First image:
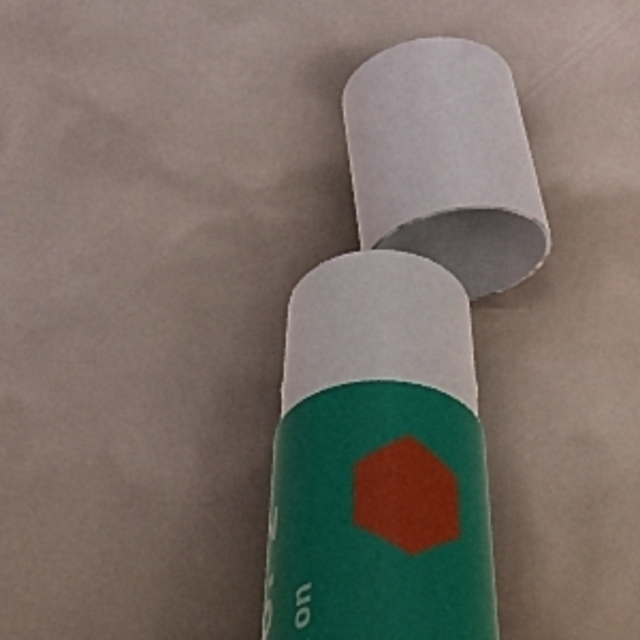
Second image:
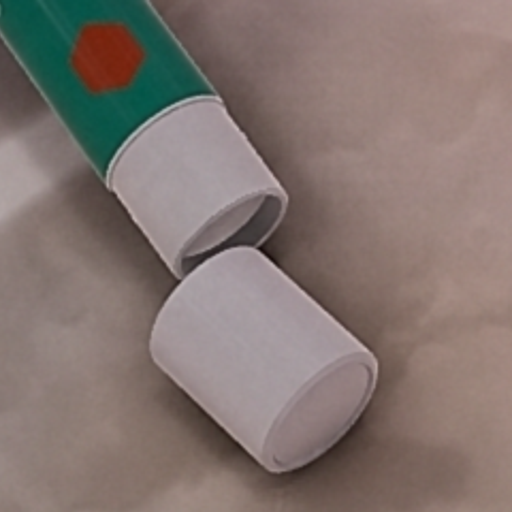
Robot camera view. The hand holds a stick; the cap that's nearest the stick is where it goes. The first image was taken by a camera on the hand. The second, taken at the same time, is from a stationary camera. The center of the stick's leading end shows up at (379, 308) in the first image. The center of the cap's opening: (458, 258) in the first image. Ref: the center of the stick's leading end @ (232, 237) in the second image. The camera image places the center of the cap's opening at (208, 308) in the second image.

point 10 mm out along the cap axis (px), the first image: (474, 344)
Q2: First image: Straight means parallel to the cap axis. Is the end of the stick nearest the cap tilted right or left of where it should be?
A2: right
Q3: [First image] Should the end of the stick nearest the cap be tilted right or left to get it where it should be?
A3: left
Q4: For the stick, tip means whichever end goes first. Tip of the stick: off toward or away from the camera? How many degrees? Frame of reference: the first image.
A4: Away, 12.5°
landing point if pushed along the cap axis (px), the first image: (372, 259)
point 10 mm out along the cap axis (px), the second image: (160, 263)
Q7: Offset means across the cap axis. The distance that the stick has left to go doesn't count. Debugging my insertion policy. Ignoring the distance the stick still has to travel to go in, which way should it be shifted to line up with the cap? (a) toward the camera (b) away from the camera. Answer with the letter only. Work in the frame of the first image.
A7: b
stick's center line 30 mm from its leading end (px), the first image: (380, 584)
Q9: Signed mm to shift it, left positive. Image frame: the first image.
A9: -9 mm
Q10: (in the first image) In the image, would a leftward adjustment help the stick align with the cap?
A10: No
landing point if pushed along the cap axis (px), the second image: (260, 263)
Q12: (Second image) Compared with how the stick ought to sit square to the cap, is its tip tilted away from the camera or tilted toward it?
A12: Away from the camera
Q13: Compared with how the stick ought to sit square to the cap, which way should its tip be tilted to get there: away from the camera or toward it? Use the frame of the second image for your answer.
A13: Toward it
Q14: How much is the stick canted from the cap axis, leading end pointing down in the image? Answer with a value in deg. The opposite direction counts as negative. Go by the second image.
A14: 11.0
